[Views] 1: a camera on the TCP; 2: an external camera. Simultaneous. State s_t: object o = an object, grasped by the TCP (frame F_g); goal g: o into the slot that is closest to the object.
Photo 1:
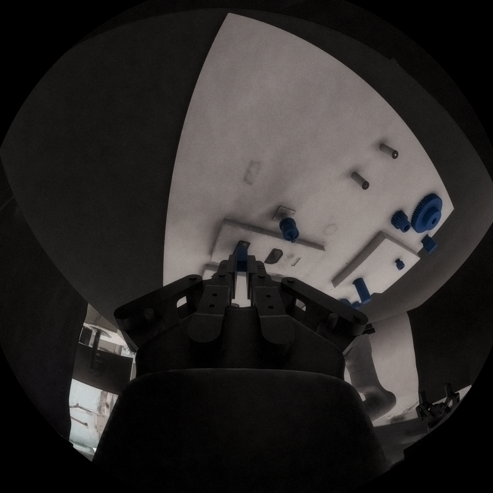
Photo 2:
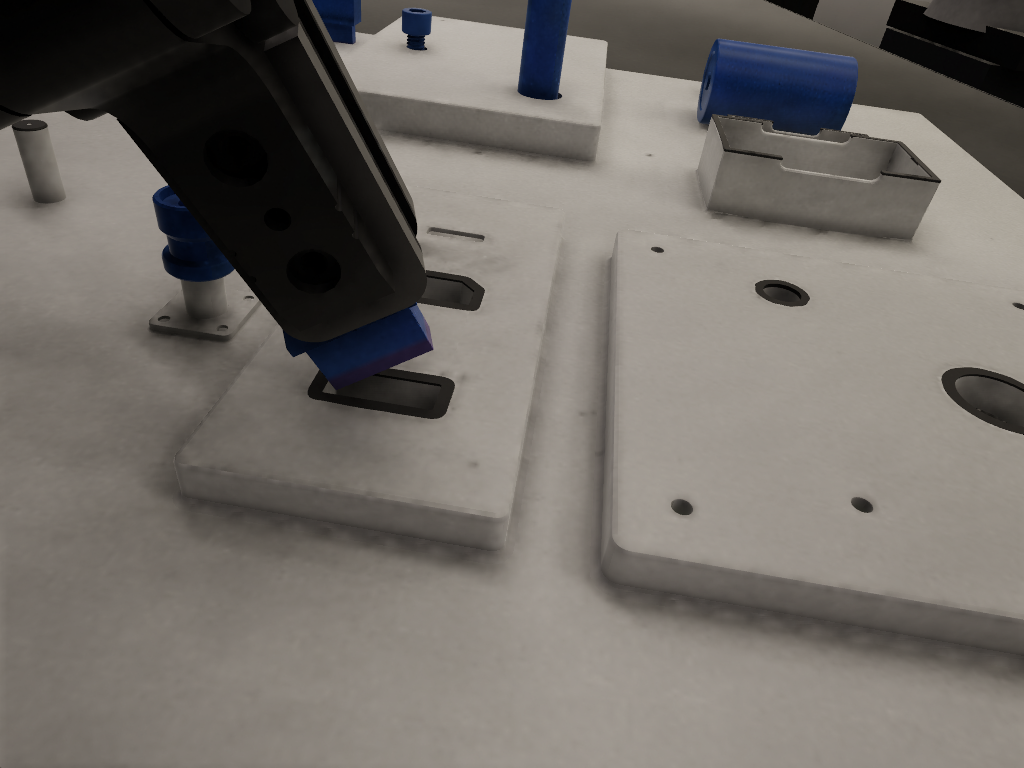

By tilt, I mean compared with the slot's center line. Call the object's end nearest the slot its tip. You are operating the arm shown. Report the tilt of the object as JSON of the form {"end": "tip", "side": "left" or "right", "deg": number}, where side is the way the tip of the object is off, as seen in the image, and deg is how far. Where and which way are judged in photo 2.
{"end": "tip", "side": "right", "deg": 26}

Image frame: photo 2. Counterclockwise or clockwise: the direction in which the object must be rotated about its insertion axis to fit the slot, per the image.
clockwise

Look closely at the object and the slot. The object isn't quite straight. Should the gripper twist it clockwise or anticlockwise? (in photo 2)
clockwise

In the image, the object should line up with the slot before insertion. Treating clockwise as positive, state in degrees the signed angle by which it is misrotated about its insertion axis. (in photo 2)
-18°

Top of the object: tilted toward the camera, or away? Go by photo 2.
Toward
